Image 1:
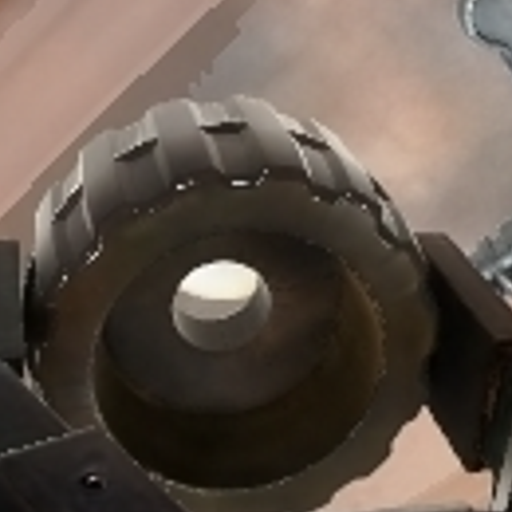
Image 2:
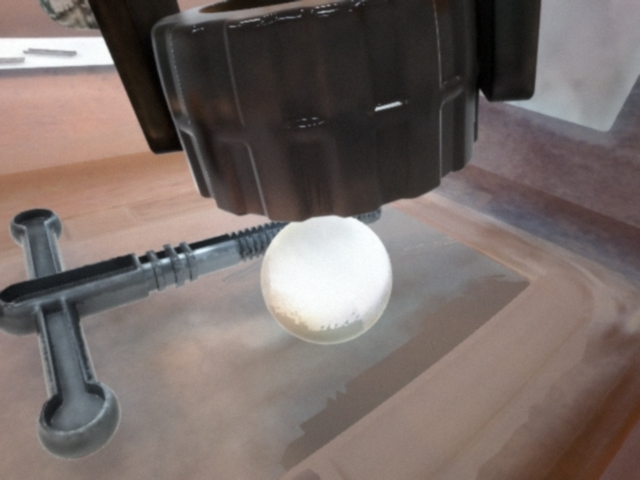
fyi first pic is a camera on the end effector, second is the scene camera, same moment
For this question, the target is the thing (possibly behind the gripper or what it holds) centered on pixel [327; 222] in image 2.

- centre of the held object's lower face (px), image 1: (211, 276)
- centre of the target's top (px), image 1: (220, 244)
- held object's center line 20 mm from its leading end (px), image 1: (229, 331)
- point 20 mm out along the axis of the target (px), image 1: (217, 294)
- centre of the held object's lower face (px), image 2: (332, 150)
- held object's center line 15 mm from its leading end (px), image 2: (321, 82)
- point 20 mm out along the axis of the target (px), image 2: (328, 148)
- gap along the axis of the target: 21 mm
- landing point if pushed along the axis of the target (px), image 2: (330, 229)
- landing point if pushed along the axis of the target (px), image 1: (214, 225)
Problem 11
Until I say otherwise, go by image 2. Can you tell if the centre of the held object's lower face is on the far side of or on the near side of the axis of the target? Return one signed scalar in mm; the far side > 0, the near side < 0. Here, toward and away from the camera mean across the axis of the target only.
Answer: -4
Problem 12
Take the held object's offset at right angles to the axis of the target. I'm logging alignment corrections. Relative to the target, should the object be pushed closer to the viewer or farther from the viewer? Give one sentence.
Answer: It should be pushed farther from the viewer.
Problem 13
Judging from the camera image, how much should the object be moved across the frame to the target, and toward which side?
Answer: 1 mm toward the left
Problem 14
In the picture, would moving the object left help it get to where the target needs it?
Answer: Yes
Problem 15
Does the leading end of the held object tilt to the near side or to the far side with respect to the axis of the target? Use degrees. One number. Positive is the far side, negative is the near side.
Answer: 1.6
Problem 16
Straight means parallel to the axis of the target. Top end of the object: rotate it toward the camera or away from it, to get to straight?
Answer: Away
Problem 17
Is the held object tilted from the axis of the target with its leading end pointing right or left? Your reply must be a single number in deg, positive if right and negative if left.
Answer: 9.4
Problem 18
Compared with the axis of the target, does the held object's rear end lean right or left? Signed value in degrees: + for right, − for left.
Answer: -9.4
